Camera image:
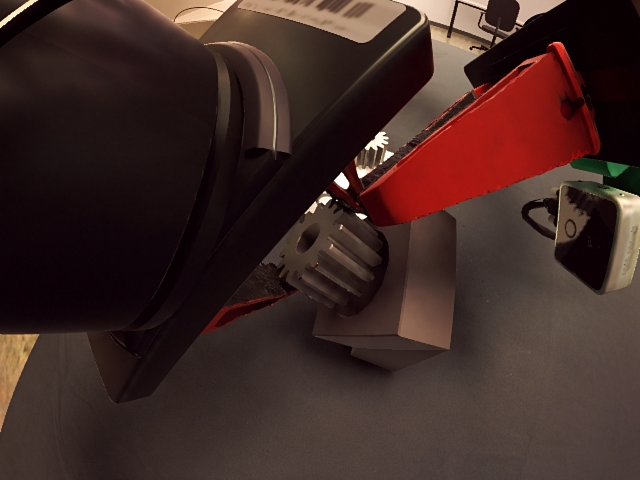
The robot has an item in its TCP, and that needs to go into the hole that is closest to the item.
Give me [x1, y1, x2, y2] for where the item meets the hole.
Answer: [250, 180, 410, 340]
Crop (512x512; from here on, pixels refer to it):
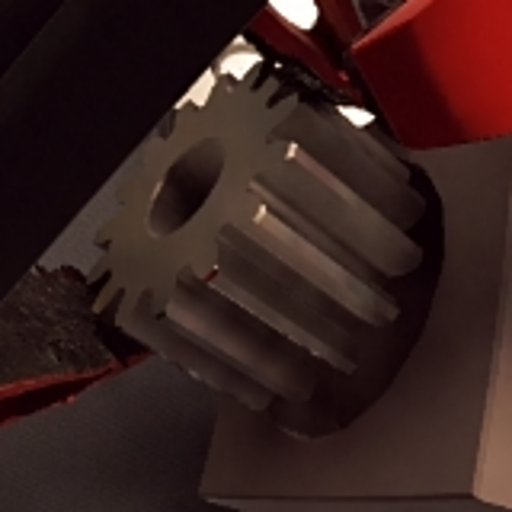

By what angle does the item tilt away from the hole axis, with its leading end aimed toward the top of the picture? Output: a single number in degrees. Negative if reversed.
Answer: -10

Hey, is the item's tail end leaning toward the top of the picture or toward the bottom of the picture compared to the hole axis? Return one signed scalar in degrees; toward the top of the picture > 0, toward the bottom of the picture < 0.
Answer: 10

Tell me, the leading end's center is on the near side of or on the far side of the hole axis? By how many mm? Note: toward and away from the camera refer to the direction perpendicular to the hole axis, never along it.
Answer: 0.3 mm to the near side

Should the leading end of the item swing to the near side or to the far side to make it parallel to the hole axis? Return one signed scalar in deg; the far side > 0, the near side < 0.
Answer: -7

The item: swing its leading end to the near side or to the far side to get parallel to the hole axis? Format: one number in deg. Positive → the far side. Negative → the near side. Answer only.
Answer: -7
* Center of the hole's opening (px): [342, 294]
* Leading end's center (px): [311, 278]
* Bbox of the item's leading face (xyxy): [212, 158, 427, 410]
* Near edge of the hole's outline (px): [423, 330]
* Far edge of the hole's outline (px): [281, 267]
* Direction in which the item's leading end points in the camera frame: [0.72, 0.53, 0.45]
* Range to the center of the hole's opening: 13.4 cm
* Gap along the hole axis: 6.0 mm
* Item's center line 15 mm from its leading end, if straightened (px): [225, 240]
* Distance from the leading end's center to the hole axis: 0.5 mm
